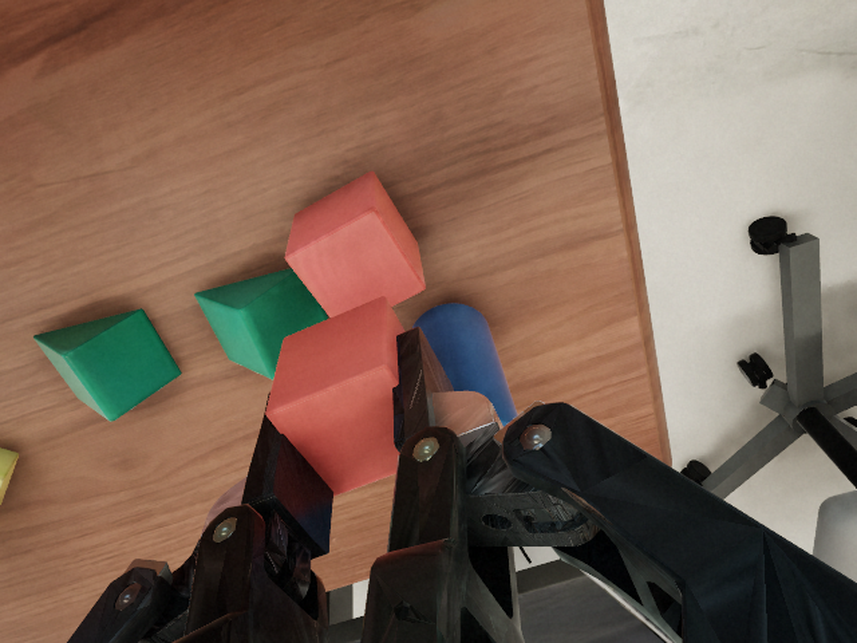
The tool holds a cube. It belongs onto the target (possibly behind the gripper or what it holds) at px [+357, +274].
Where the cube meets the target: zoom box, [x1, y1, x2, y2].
[120, 130, 520, 530]
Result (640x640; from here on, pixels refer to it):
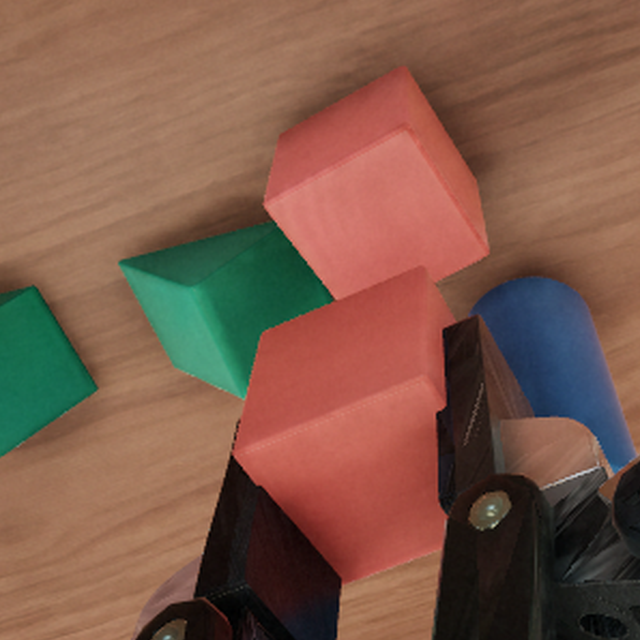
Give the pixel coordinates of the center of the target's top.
[379, 231]
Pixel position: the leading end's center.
[383, 365]
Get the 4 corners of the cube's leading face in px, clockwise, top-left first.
[258, 330], [425, 260], [500, 398], [347, 458]
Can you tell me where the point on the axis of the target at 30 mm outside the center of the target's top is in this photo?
[379, 327]
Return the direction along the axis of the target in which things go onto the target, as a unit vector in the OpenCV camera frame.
[-0.10, -0.55, 0.83]
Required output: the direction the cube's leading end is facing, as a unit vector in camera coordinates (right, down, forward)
[-0.09, -0.54, 0.84]
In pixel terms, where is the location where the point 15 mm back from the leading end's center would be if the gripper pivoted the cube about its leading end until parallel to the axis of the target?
[384, 425]
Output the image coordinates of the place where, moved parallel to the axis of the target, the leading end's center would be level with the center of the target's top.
[383, 288]
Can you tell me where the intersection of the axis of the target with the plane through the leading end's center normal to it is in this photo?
[379, 304]
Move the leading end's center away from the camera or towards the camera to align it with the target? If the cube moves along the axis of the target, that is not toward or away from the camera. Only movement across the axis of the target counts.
towards
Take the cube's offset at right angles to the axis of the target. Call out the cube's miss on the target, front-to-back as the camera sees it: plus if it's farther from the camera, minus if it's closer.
+11.9 mm
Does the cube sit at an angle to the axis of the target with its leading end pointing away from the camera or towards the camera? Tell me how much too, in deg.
1° away
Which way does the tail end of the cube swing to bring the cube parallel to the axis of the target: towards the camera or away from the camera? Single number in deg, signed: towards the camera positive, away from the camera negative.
-1
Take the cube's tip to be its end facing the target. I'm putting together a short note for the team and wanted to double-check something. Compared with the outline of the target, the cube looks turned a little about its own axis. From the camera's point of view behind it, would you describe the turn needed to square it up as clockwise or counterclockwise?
Counterclockwise
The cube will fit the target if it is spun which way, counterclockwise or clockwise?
counterclockwise
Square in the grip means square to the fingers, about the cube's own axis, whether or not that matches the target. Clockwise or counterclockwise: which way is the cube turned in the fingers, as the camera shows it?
clockwise
